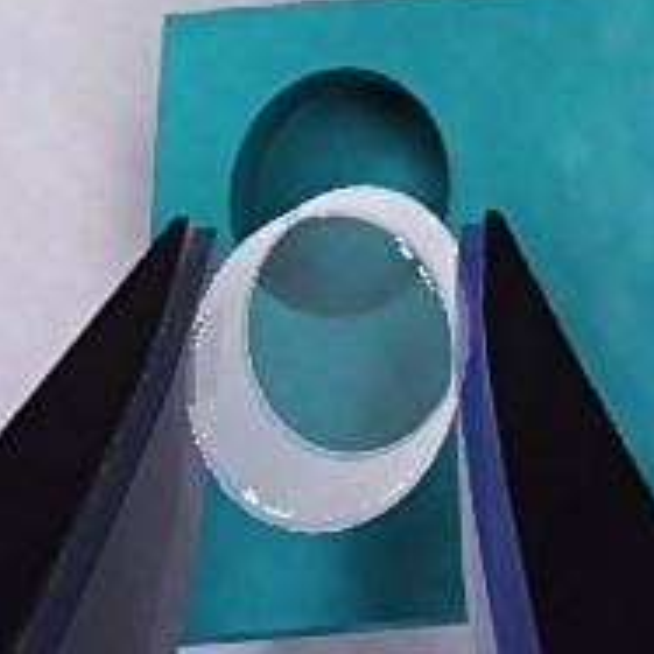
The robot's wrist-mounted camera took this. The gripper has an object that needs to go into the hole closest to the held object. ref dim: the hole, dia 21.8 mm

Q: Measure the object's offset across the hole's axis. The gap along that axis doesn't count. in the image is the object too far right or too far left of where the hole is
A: too far right
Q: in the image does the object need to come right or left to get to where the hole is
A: left
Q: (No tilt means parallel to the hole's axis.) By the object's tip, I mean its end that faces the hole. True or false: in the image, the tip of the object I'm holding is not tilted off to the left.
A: False
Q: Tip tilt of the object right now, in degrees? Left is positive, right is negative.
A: +4°
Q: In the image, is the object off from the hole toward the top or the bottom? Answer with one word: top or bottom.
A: bottom
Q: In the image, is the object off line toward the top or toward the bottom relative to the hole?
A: Toward the bottom
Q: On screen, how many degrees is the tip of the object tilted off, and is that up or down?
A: 5°, up
